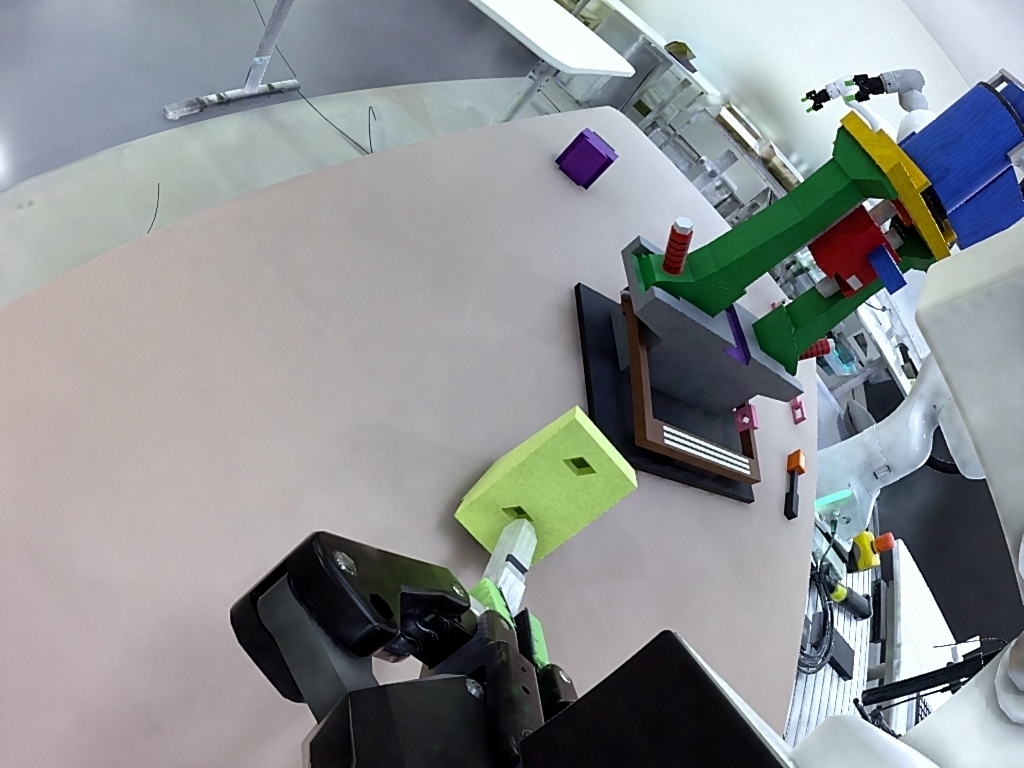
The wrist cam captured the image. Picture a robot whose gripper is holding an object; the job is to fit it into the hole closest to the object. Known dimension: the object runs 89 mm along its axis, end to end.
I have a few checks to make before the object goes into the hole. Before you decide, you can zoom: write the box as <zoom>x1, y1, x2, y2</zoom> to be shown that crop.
<zoom>470, 480, 580, 590</zoom>
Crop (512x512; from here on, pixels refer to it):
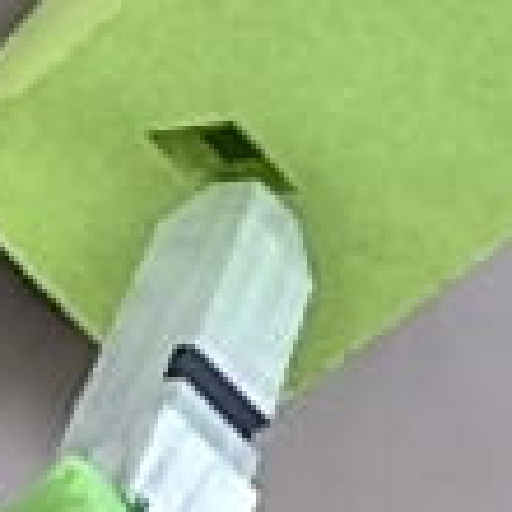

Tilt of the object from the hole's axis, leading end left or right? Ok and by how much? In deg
1.4° right

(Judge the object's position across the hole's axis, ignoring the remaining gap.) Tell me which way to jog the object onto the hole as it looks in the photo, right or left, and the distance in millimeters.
Left, 4.7 millimeters

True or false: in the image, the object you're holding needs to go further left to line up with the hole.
True

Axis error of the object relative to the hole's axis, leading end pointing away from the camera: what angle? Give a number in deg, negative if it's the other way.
-2.7
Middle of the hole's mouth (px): x=222, y=162
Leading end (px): x=255, y=201
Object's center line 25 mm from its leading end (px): x=211, y=318
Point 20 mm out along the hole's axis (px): x=193, y=243
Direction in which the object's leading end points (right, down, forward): [0.19, -0.22, 0.96]
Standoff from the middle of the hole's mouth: 5.7 mm
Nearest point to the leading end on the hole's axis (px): x=214, y=184
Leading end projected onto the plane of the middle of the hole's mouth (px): x=262, y=179
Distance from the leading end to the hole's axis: 4.7 mm
